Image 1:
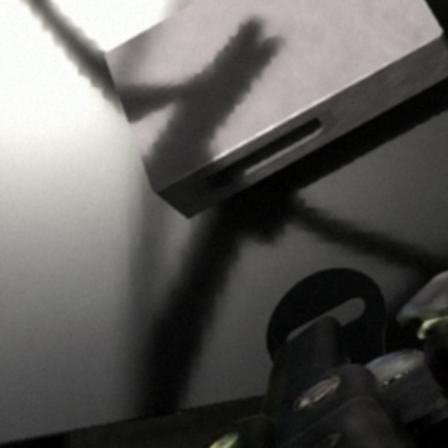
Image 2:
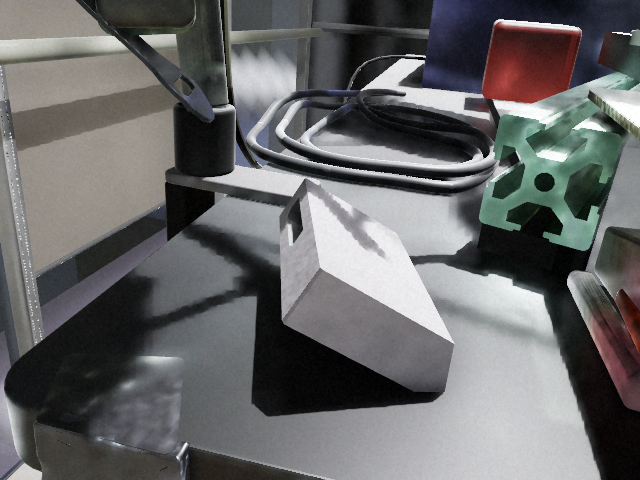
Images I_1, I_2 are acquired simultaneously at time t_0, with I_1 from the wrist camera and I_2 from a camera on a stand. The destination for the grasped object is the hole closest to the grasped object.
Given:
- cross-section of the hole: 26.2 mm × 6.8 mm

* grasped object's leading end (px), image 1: [308, 277]
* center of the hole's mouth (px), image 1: [264, 155]
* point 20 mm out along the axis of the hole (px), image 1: [301, 239]
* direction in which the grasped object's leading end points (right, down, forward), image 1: [-0.32, -0.59, 0.74]
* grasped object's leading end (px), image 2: [213, 119]
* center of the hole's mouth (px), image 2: [294, 221]
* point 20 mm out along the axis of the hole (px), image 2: [232, 185]
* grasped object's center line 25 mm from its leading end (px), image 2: [138, 42]
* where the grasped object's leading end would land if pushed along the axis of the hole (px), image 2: [320, 185]
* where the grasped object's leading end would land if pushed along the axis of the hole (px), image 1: [243, 127]
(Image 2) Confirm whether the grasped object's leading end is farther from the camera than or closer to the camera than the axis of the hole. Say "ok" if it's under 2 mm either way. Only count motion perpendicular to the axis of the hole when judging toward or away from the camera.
closer
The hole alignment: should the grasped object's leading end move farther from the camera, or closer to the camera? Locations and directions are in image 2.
farther
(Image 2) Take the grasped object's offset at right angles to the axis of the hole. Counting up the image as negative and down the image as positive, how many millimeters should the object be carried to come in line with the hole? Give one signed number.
+12.4 mm
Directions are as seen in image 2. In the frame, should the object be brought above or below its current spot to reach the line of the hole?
Below
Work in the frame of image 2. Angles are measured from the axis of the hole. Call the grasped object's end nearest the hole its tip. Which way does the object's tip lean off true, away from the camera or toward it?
Away
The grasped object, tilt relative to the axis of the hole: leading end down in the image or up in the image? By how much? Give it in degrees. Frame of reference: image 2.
down, 14°
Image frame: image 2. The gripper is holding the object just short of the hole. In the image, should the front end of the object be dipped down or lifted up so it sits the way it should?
up
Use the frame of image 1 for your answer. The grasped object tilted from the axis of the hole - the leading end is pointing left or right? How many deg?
right, 1°
